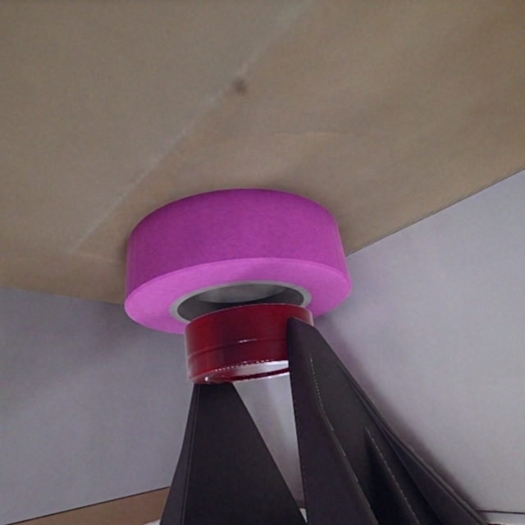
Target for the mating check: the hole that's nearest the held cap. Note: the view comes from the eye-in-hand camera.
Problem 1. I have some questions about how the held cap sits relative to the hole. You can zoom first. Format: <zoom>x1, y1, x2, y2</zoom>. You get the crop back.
<zoom>170, 230, 420, 480</zoom>
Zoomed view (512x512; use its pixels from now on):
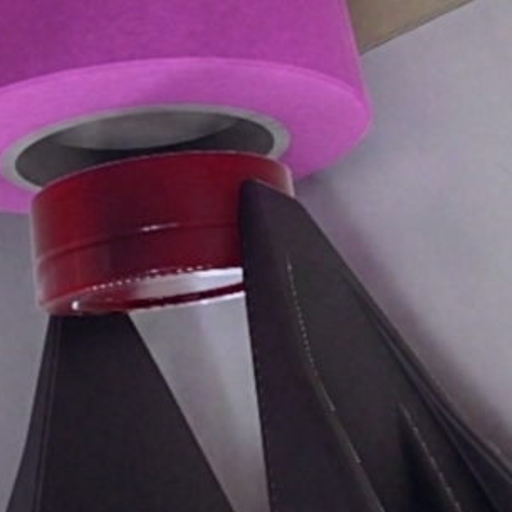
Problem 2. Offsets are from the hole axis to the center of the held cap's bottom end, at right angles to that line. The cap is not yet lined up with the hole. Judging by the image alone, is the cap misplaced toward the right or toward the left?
Toward the right
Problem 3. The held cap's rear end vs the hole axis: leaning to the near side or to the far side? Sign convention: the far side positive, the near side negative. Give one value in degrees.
1
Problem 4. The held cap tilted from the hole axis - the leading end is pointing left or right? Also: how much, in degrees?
1 degree left
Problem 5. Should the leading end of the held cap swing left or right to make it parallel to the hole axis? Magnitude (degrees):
1 degree right
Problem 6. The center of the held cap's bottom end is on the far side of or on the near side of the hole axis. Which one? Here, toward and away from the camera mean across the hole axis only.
near side
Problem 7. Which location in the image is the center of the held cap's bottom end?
(161, 193)
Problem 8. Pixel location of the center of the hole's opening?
(146, 159)
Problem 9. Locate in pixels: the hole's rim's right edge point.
(273, 146)
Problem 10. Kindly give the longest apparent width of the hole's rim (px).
260
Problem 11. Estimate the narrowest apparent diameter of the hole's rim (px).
81
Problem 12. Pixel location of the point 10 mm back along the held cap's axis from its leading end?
(168, 251)
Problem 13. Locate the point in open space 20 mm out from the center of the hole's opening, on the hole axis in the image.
(157, 273)
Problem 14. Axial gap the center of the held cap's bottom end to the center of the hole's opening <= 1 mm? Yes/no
no
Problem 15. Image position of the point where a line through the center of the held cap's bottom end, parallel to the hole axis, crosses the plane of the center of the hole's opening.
(157, 154)
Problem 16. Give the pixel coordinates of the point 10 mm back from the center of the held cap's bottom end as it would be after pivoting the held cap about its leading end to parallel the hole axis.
(167, 251)
